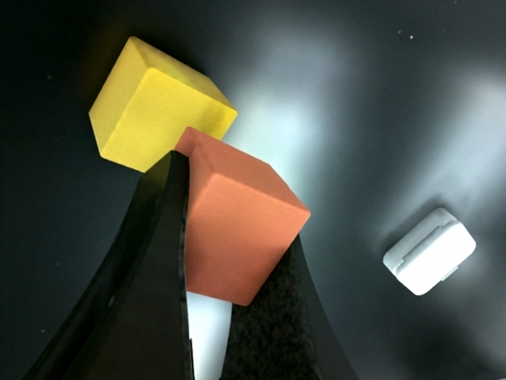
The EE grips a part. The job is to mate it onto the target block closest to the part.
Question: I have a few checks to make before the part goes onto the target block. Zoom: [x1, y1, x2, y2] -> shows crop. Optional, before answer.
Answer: [30, 0, 320, 290]
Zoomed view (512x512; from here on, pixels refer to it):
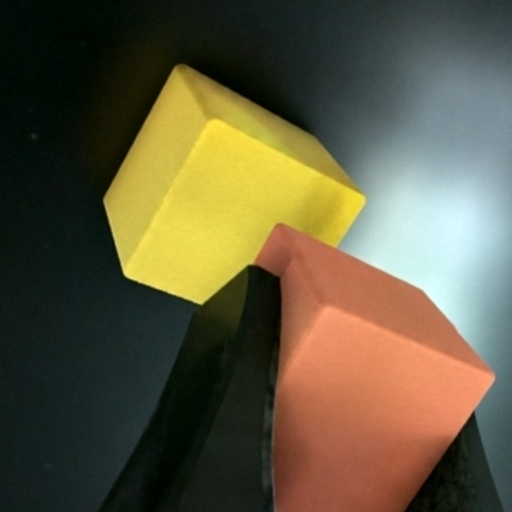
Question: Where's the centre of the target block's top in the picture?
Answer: (249, 235)
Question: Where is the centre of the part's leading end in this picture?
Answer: (307, 335)
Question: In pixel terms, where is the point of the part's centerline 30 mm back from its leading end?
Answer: (358, 427)
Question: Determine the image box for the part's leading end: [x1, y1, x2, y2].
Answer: [182, 218, 425, 433]
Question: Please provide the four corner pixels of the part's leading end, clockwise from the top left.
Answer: (276, 218), (425, 289), (333, 433), (182, 384)
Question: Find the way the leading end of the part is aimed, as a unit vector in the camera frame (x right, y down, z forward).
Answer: [-0.35, -0.47, 0.81]
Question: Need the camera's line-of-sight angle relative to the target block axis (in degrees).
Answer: 31°
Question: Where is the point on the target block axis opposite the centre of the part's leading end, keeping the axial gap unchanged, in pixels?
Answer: (275, 281)
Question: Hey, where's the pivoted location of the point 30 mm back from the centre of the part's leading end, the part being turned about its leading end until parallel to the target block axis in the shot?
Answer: (365, 440)
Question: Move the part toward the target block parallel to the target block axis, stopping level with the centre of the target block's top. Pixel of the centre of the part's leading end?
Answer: (281, 288)
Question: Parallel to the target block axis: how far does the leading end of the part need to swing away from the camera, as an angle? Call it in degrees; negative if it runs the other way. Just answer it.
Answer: -6
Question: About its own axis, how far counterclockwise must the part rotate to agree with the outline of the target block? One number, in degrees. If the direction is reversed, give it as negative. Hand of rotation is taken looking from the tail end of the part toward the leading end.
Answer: -1
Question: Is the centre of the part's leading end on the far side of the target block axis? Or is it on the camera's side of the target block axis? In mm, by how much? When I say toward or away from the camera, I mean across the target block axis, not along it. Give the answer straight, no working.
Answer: far side, 14.1 mm
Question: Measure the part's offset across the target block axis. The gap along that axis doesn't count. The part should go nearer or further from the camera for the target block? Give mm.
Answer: Nearer, 14.1 mm.
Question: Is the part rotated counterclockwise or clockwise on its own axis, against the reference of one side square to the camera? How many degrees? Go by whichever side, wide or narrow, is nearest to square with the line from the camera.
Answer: counterclockwise, 35°
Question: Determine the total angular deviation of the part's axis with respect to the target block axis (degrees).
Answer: 6°
